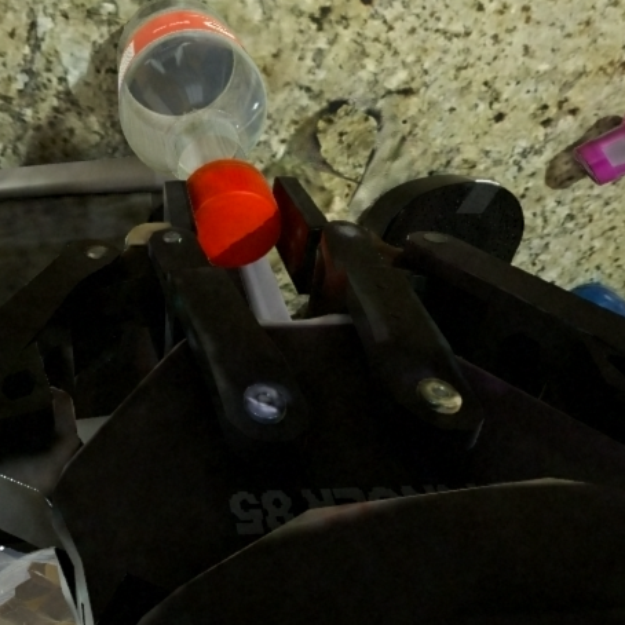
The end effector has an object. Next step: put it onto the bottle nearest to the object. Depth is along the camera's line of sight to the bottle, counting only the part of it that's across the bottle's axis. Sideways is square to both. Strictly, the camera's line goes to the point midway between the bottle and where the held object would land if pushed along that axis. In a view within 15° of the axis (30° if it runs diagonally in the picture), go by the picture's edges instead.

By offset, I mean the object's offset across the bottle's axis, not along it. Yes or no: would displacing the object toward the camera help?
Yes

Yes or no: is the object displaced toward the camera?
No
